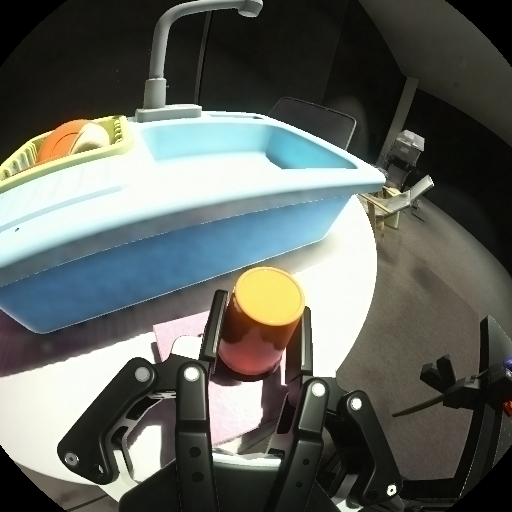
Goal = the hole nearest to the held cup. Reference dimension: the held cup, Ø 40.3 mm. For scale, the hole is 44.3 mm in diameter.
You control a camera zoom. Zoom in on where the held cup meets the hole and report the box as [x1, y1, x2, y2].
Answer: [170, 270, 310, 410]
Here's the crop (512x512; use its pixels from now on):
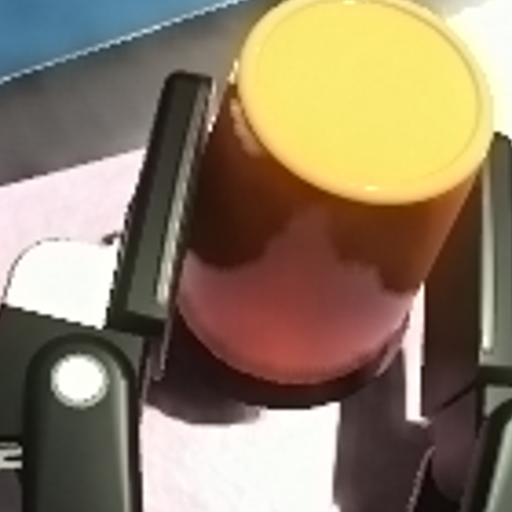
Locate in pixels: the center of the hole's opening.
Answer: (283, 283)
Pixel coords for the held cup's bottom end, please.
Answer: (291, 269)
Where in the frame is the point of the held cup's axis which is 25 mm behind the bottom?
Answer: (321, 200)
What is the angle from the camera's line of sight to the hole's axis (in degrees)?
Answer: 23
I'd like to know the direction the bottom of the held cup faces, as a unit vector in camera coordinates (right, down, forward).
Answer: [-0.19, 0.72, 0.67]
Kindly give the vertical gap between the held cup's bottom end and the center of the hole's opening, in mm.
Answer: 1.3
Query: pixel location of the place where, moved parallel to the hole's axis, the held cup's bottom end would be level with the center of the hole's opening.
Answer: (290, 272)
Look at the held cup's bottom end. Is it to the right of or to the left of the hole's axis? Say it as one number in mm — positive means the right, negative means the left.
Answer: 0.5
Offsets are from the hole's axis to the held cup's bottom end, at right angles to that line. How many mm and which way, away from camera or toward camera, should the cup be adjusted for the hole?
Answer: 2.4 mm toward the camera.
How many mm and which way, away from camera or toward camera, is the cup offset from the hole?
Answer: 2.4 mm away from the camera.
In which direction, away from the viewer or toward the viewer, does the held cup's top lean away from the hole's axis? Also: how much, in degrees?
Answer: 1 degree away
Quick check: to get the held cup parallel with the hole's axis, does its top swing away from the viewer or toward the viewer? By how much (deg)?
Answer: 1 degree toward
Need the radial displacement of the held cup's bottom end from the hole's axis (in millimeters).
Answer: 2.4
